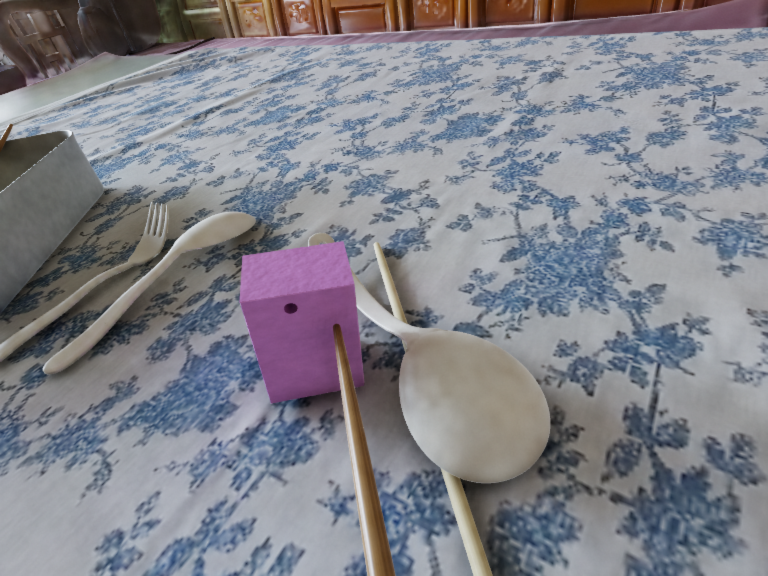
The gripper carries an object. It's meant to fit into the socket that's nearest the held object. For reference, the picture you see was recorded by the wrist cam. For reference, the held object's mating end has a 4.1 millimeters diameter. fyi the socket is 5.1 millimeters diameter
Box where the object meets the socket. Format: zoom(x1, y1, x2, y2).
zoom(250, 260, 410, 420)
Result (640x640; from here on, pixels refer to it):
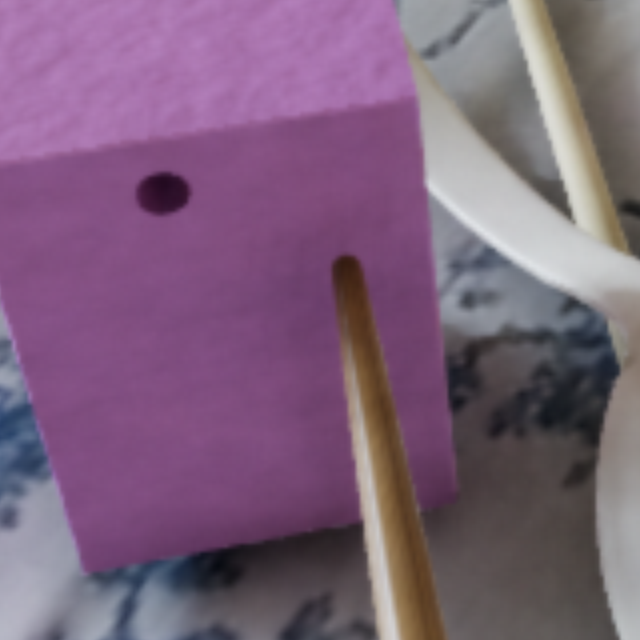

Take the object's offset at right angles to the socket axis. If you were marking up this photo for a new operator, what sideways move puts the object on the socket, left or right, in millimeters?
Left, 16.3 mm

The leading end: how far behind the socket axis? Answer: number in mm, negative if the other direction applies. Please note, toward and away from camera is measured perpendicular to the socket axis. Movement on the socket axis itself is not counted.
9.3

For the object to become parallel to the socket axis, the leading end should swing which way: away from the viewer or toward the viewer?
toward

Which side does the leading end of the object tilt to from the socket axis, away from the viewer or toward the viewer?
away
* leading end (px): (345, 263)
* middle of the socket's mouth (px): (163, 193)
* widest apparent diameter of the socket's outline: 56 px
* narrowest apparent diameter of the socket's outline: 42 px
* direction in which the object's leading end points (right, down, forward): [-0.19, -0.50, 0.85]
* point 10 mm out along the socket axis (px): (168, 264)
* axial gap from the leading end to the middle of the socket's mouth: 3.1 mm
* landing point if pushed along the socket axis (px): (341, 242)
